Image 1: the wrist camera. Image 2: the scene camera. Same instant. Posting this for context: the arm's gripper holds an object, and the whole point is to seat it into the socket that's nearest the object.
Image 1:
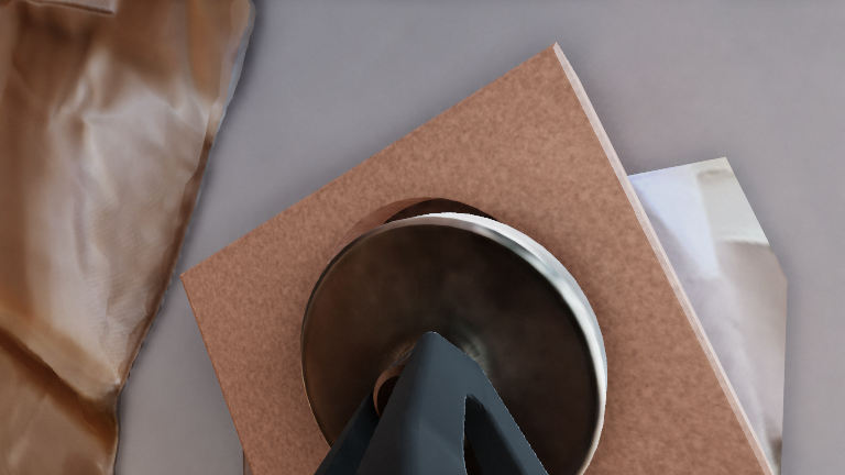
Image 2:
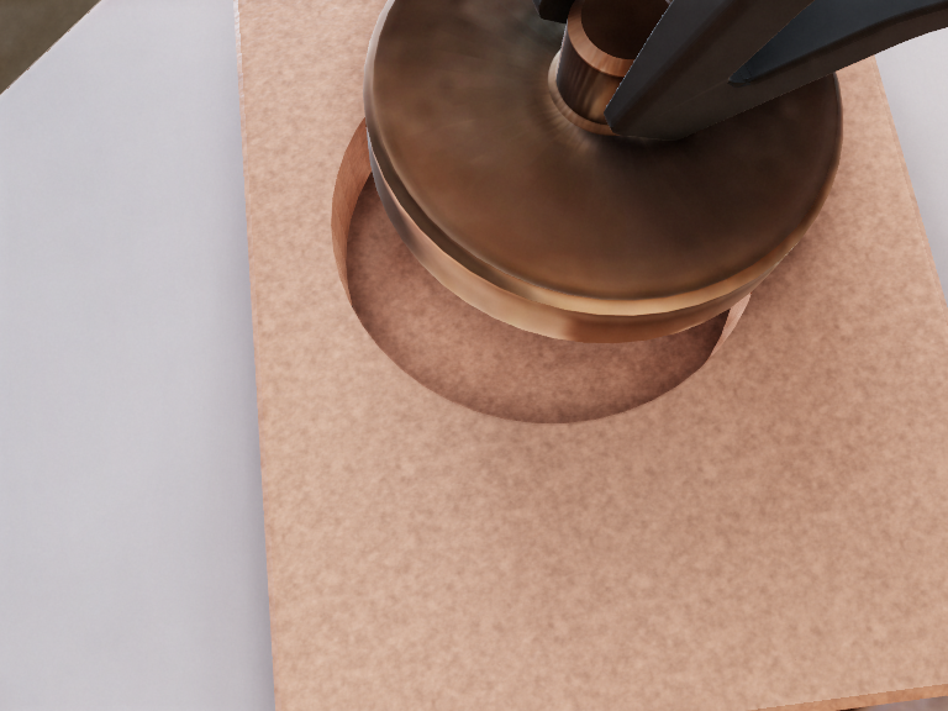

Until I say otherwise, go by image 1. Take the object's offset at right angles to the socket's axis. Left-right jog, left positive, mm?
10.7 mm
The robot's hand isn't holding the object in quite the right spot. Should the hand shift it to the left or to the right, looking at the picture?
It should shift it to the left.
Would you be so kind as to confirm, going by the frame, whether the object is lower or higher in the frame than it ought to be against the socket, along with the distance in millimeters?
Lower, 3.3 mm
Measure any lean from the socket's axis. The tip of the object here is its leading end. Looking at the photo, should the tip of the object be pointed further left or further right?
It should be pointed further right.
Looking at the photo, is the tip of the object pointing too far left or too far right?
It's pointing too far left.
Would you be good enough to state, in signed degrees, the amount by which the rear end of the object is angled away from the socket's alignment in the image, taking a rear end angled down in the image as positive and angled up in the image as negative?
+3°
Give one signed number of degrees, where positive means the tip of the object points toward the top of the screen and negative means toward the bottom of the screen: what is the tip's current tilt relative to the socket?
3
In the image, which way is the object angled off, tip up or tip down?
Tip up
